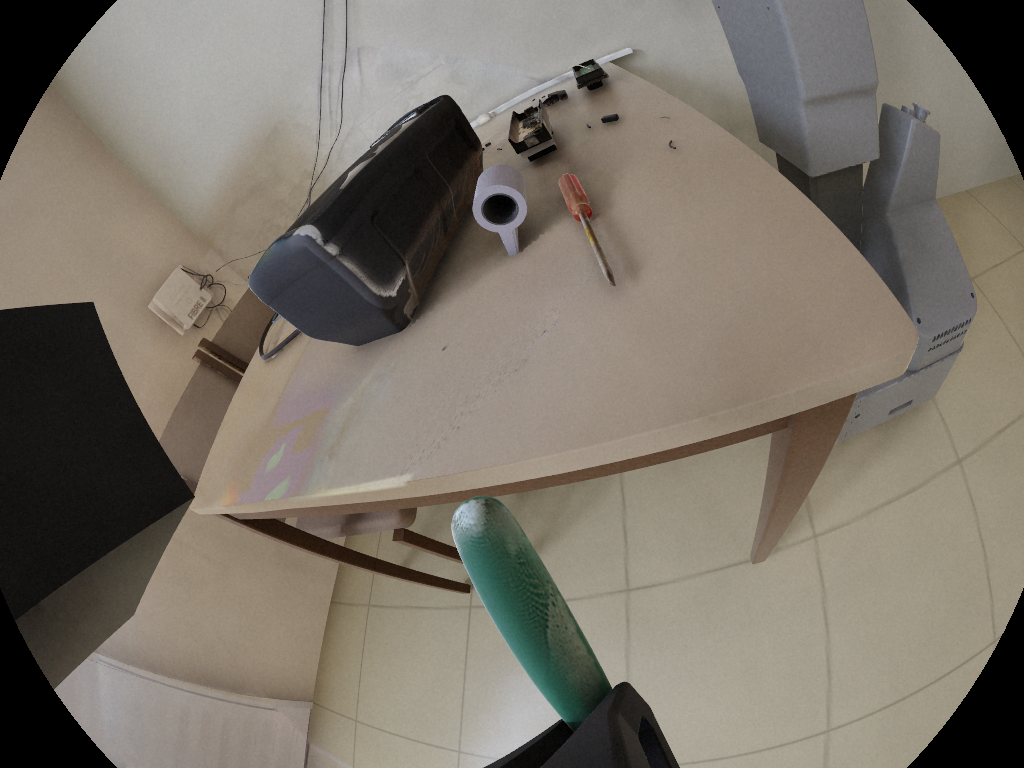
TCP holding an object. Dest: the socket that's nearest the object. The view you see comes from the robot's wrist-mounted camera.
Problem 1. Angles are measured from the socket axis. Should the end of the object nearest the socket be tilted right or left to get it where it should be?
right
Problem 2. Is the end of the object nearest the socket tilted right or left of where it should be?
left
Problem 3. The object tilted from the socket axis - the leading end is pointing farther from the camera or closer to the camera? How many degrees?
Farther, 3°
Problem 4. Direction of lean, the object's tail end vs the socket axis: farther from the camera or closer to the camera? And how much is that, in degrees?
Closer, 3°
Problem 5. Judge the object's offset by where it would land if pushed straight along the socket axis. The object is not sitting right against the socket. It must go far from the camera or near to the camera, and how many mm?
Far from the camera, by 5.8 mm.
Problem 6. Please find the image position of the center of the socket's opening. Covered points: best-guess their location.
(499, 209)
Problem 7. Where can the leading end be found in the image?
(469, 501)
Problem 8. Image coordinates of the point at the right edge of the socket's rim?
(516, 210)
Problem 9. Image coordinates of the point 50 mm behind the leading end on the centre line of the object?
(545, 635)
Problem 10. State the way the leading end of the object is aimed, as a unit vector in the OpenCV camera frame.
[-0.47, -0.69, 0.55]
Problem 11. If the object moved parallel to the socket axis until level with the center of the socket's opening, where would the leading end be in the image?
(490, 202)
